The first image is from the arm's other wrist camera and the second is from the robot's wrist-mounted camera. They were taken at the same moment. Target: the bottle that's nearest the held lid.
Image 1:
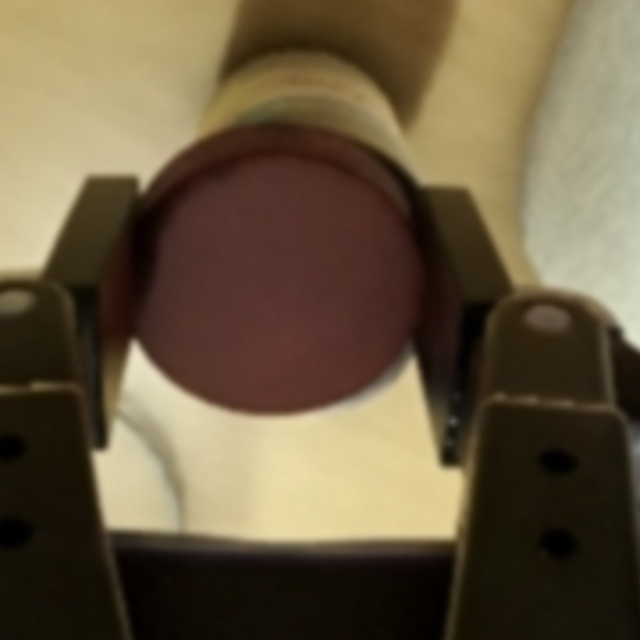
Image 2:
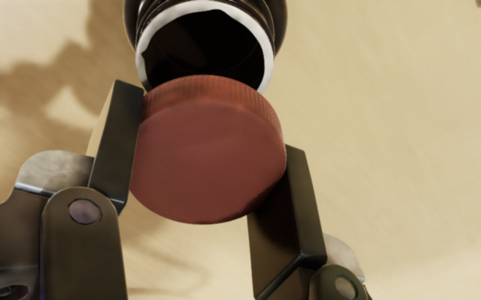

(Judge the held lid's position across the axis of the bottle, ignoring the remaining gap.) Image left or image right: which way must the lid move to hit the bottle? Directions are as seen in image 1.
Image right
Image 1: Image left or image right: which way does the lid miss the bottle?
Image left
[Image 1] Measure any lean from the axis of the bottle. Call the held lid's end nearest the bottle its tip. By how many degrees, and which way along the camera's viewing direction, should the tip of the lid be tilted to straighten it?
3.7° away from the camera
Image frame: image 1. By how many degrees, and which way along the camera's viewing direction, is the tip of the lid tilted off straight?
3.7° toward the camera
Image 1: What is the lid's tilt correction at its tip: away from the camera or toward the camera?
The tip needs 3.7° away from the camera.
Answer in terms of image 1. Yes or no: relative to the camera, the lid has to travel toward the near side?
No
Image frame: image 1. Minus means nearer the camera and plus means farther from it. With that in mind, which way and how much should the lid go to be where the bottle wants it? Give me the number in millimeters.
+16.2 mm
